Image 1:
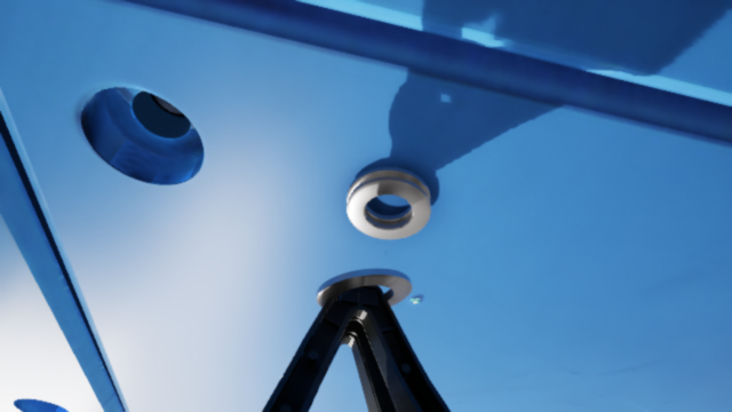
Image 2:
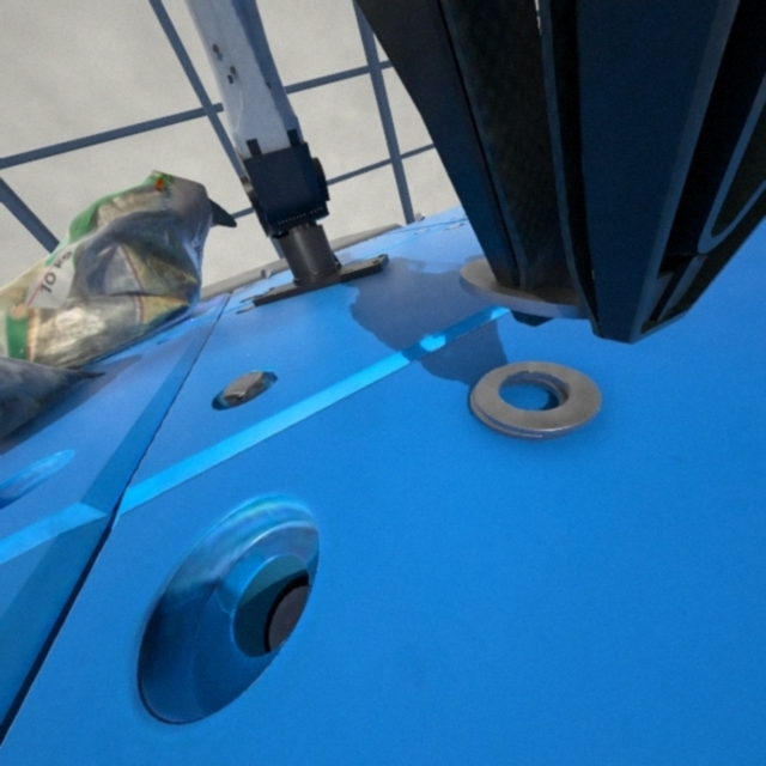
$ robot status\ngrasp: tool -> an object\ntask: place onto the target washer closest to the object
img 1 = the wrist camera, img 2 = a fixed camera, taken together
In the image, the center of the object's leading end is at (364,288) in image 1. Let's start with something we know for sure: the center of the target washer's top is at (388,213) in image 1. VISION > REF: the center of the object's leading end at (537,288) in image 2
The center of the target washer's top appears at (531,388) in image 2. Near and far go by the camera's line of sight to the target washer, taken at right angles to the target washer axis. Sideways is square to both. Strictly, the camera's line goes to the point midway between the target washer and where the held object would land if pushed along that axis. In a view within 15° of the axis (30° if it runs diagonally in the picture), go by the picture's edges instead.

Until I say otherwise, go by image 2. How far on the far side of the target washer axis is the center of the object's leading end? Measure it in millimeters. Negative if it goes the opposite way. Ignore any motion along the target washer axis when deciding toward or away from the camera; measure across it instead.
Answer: -8

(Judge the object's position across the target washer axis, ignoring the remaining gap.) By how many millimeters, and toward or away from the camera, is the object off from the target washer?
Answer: 8 mm toward the camera.

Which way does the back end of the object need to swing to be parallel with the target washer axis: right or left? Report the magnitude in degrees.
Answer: left, 17°

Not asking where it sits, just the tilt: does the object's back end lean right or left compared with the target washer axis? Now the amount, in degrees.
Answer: right, 17°
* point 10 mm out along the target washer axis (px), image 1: (387,233)
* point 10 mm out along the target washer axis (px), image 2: (533,358)
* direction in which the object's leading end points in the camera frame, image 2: [-0.01, 0.79, 0.61]
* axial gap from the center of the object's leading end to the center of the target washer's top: 31 mm
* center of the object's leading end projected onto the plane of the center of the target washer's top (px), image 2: (531,407)
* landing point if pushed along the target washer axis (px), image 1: (369,218)
